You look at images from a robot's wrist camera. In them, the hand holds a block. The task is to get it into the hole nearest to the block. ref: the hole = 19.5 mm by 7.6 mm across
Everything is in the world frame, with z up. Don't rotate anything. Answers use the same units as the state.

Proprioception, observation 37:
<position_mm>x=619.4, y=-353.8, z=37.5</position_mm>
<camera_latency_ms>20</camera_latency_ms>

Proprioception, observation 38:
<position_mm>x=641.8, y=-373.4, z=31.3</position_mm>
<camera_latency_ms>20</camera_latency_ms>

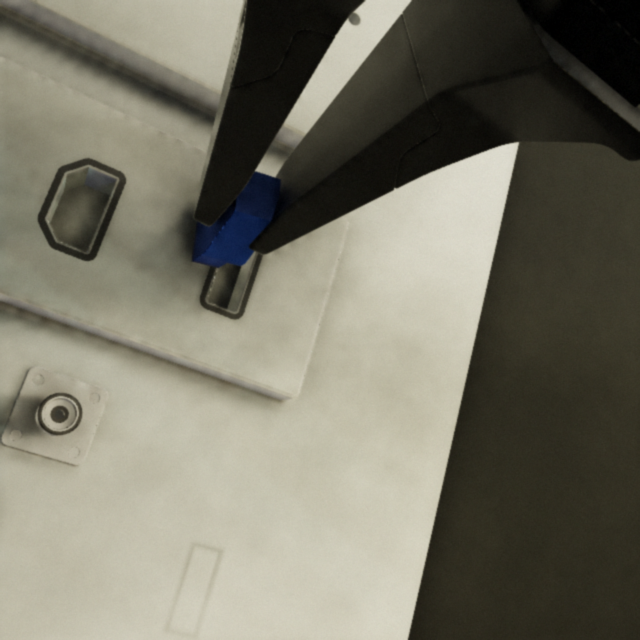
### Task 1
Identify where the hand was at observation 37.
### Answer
x=619.4, y=-353.8, z=37.5
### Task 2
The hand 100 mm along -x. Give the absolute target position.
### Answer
x=541.8, y=-373.4, z=31.3
